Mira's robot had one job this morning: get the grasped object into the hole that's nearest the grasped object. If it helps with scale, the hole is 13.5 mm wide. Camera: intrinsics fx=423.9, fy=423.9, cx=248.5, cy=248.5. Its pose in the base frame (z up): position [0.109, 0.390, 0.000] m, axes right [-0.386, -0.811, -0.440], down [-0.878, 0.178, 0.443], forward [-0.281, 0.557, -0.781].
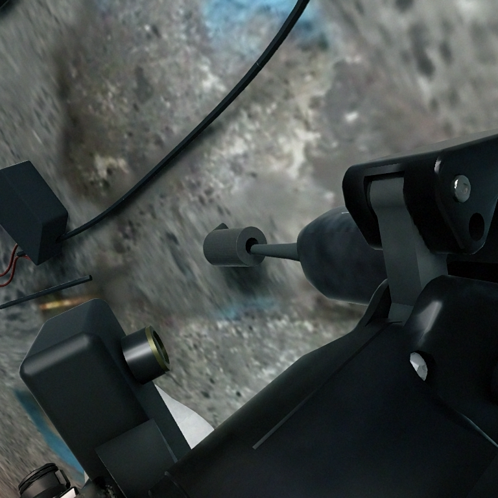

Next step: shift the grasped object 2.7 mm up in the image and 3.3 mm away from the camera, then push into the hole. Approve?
No. Tilt the grasped object's tail end 2.6° up in the image and 4.5° away from the camera, pivoting on its leading end. Then make that move, and slide it straight in.
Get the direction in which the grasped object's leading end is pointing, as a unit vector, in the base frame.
[0.01, 0.91, -0.41]
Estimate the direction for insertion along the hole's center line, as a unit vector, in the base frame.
[0.00, 0.95, -0.32]
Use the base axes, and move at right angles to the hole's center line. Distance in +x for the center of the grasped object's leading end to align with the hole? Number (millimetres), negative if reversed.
0.9
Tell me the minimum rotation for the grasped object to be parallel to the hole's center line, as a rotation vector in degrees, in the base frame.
[5, 0, 0]
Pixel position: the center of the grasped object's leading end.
(254,249)
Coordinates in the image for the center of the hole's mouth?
(252,246)
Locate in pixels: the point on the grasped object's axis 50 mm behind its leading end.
(299,251)
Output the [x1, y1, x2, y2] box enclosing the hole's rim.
[245, 237, 259, 255]
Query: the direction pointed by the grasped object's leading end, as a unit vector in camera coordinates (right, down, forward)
[-0.56, -0.02, 0.83]
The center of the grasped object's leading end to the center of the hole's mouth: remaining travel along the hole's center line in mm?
6.6 mm
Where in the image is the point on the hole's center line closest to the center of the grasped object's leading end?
(257,246)
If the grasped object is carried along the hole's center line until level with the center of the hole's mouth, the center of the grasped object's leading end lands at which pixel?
(249,250)
